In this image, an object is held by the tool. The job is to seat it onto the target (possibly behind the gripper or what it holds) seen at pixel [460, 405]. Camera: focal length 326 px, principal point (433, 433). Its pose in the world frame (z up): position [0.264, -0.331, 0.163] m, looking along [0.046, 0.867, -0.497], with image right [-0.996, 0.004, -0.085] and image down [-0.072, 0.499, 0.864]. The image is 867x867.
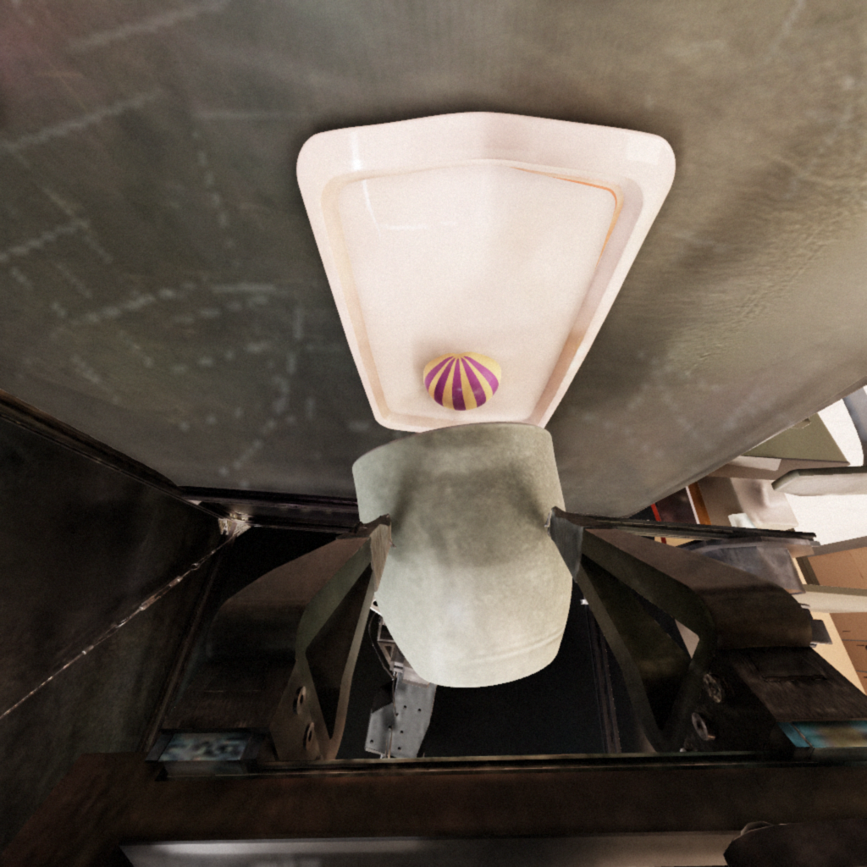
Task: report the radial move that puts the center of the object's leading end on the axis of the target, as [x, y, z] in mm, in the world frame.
[-3.5, -2.9, 0.0]
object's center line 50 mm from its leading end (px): (465, 537)
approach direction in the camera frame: [0.09, -0.86, 0.50]
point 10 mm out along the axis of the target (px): (459, 417)
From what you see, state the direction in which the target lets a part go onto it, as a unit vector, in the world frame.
[0.00, 0.00, -1.00]
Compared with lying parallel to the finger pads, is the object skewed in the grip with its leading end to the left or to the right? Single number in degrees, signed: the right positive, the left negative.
-7.0
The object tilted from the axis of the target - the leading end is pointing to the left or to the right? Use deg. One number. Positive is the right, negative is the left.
-12.6
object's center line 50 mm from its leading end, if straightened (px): (447, 535)
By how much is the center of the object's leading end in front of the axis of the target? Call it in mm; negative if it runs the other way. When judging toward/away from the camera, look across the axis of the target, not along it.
-3
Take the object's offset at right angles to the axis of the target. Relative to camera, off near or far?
Far
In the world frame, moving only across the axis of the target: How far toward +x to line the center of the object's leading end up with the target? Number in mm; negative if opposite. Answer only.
-3
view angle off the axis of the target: 54.9 degrees
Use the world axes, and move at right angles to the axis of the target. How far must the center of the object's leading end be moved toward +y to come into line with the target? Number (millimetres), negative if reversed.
-3
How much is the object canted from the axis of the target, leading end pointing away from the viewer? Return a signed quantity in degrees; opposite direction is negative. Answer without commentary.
-11.6
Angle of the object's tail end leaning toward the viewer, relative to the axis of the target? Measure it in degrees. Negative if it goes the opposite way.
-11.6
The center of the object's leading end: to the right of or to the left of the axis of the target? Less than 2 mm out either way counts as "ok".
left
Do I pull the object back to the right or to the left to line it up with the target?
right
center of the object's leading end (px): (452, 456)
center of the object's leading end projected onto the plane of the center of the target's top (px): (455, 407)
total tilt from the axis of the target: 17.1 degrees
